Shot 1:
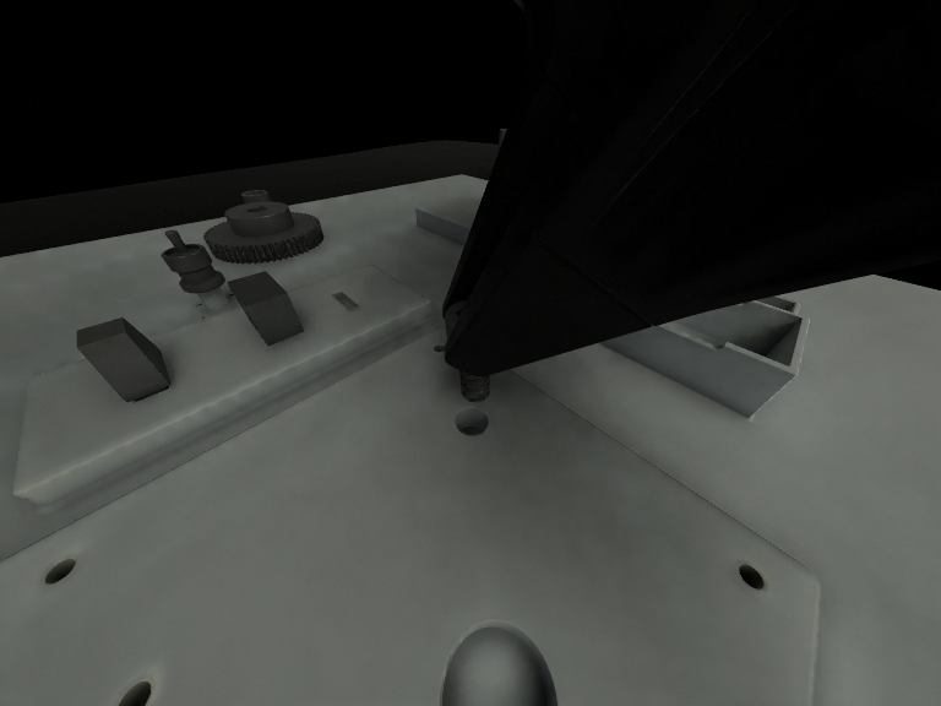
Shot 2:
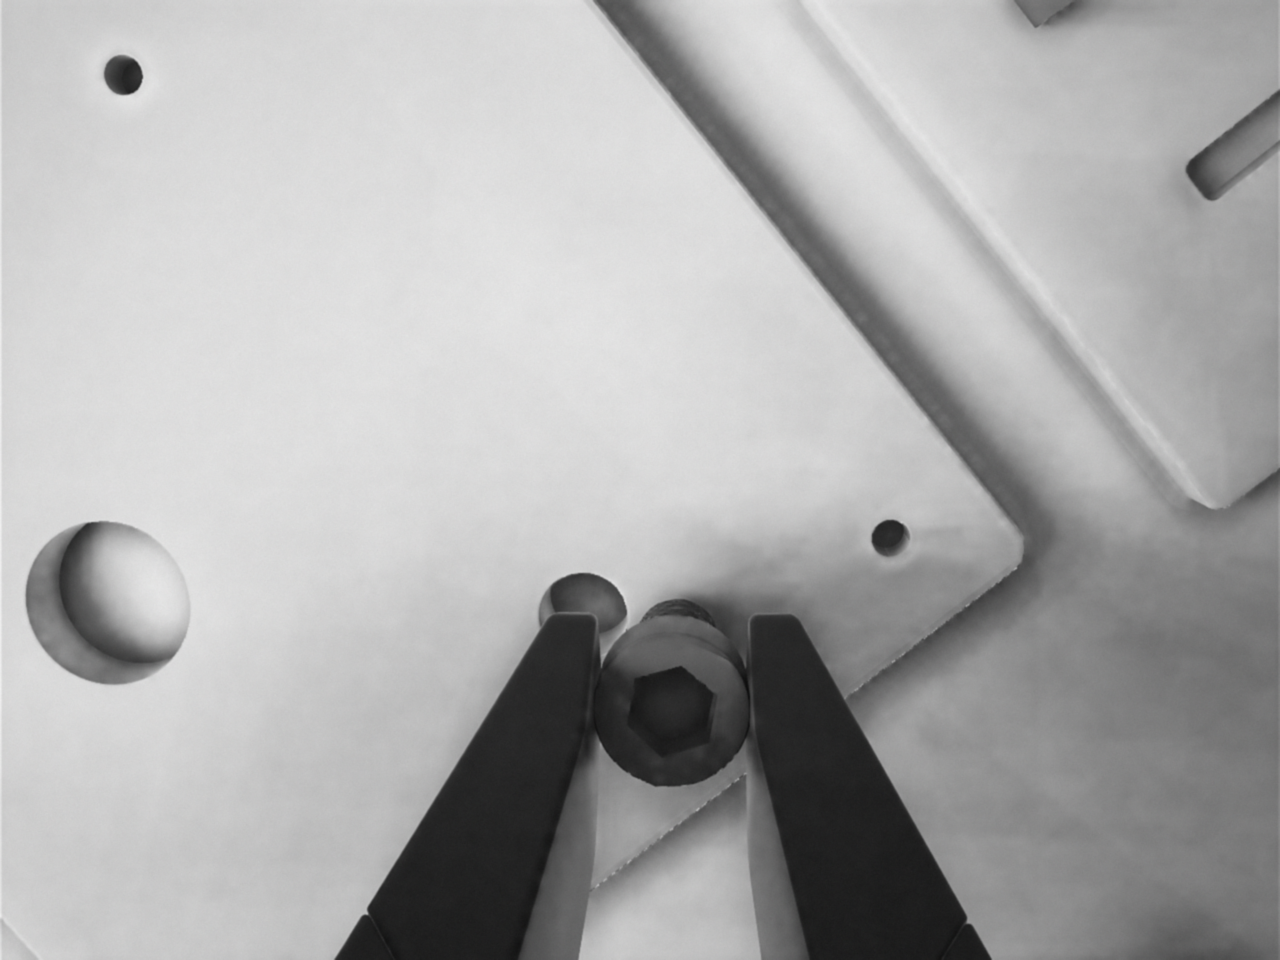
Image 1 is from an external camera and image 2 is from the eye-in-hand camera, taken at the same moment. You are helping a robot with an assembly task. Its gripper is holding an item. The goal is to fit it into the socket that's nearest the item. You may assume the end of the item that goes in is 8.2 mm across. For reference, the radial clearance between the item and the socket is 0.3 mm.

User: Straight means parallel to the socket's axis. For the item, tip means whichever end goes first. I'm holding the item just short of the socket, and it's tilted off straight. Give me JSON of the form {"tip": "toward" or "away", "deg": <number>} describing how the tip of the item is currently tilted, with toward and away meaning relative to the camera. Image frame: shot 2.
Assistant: {"tip": "away", "deg": 4}

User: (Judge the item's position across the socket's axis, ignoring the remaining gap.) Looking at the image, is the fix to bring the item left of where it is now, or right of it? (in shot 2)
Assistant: The fix is to bring it left.

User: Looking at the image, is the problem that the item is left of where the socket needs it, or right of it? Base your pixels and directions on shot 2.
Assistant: It's right of it.
